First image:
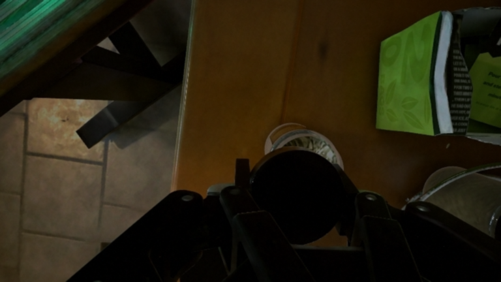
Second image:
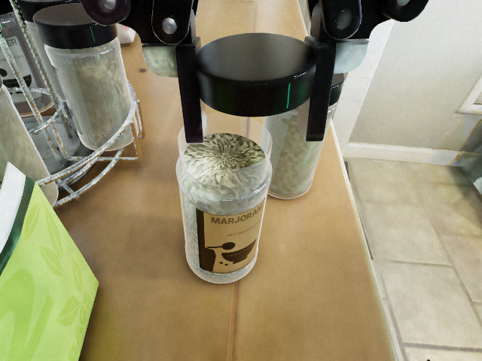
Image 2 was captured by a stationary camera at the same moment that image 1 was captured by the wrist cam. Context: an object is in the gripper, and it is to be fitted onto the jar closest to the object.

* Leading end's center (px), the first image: [291, 191]
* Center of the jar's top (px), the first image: [304, 167]
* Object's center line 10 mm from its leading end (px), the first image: [295, 197]
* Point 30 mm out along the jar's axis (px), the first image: [313, 180]
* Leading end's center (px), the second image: [254, 86]
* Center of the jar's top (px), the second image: [224, 157]
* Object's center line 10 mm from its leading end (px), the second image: [254, 60]
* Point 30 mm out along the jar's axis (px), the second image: [226, 97]
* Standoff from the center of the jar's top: 32.2 mm
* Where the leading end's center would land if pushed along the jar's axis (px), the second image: [248, 150]
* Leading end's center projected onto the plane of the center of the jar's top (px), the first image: [285, 176]

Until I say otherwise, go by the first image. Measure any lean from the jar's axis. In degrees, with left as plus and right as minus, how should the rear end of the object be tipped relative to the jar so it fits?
+6°

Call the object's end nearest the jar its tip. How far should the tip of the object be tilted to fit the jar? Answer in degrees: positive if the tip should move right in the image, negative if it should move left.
+6°

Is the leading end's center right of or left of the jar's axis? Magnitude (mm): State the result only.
11.0 mm left

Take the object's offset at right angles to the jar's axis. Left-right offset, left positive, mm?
11.0 mm

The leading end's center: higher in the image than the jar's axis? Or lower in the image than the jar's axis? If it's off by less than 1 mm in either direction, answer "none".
Lower

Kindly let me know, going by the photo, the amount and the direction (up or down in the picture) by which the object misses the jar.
Down, 5.0 mm
